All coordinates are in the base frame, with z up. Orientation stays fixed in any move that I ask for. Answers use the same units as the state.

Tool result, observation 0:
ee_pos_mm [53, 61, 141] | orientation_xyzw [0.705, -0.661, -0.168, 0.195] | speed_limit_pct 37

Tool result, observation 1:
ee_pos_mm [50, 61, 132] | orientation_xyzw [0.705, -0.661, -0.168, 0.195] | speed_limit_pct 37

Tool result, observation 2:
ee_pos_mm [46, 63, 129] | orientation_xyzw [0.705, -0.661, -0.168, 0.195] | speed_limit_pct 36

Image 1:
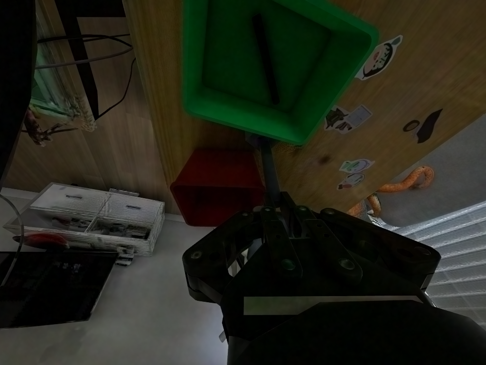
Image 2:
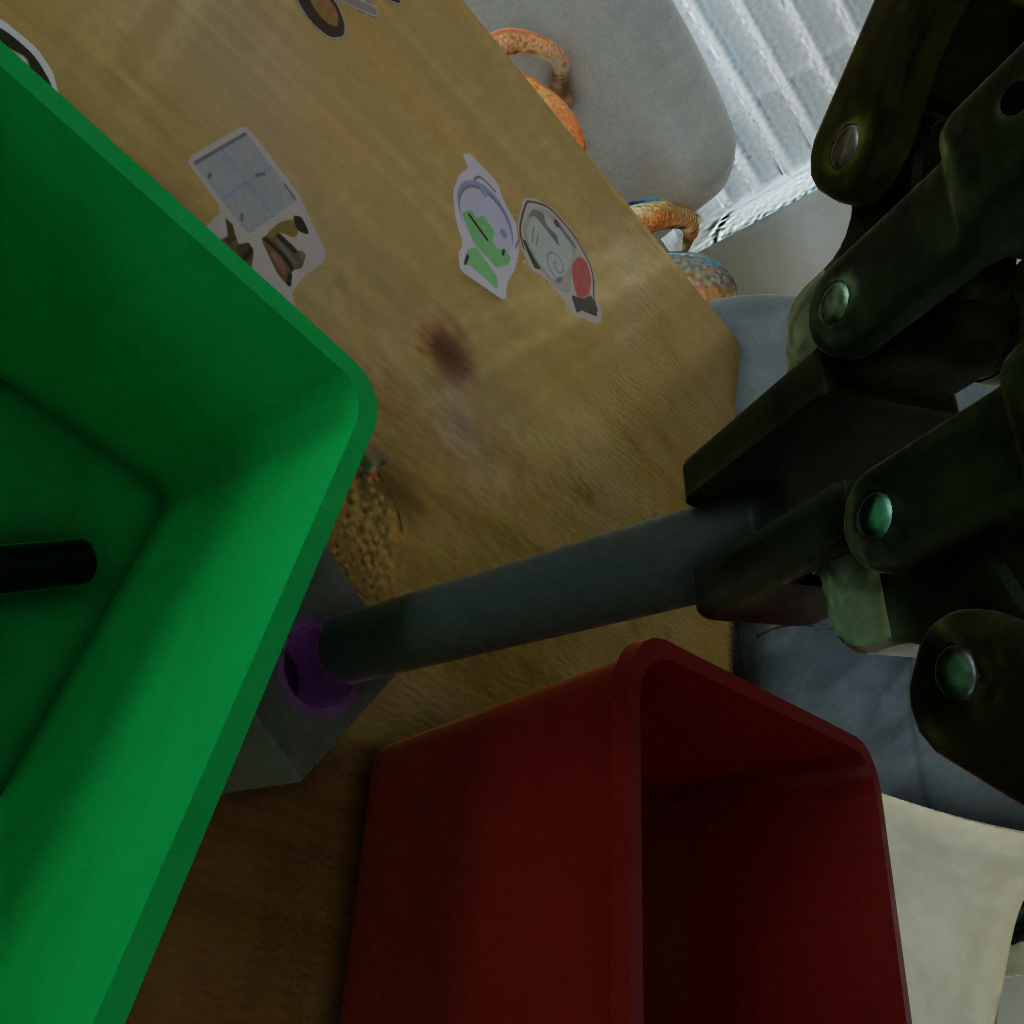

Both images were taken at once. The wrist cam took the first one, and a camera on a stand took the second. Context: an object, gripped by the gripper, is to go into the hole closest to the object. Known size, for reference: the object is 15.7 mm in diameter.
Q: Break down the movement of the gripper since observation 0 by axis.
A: [-7, 2, -12]

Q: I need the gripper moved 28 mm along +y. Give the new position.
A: [46, 91, 129]
